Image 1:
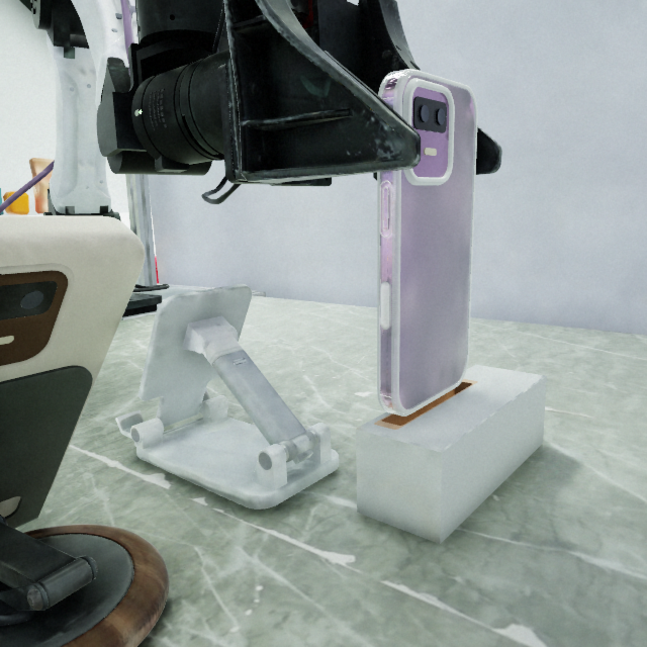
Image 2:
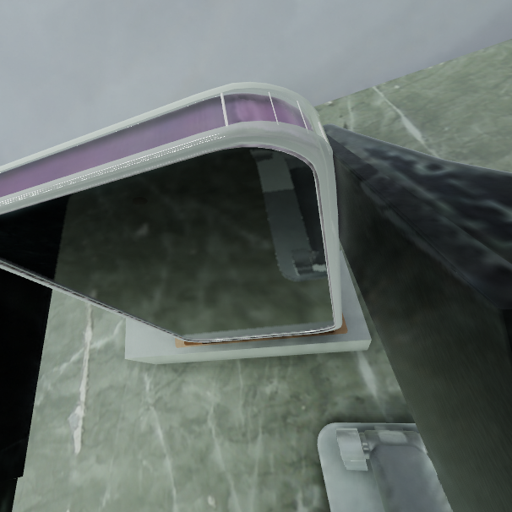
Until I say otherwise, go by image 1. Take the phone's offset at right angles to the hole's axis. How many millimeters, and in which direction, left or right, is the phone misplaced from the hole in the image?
2 mm, left
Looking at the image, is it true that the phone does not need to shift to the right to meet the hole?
No
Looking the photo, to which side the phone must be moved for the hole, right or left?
Right
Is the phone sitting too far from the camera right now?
No
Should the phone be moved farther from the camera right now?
Yes
